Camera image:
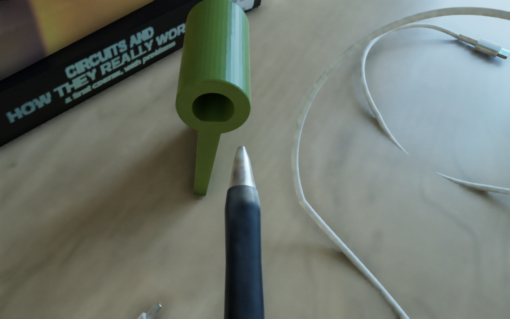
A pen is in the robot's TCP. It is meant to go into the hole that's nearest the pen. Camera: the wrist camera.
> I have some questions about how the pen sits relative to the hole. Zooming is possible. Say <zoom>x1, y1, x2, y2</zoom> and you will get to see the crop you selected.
<zoom>70, 0, 360, 290</zoom>
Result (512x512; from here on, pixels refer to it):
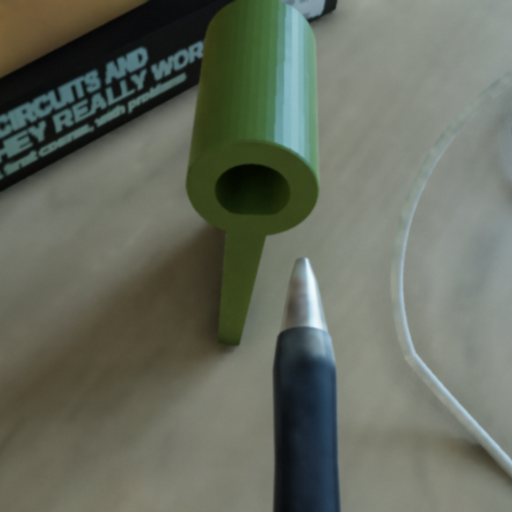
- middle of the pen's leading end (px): [302, 261]
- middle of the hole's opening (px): [252, 192]
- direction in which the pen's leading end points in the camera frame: [-0.01, -0.85, 0.53]
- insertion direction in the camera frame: [-0.02, -0.78, 0.63]
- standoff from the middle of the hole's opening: 24 mm
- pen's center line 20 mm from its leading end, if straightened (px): [303, 353]
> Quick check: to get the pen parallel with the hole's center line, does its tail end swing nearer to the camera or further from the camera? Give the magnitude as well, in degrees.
7° nearer
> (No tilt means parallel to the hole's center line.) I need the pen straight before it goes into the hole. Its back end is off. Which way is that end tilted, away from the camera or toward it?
Away from the camera.
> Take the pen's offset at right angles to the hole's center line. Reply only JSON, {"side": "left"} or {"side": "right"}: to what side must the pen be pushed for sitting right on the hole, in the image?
{"side": "left"}
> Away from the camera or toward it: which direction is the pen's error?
Toward the camera.
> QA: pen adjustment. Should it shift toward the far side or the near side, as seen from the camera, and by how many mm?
Far side, 6 mm
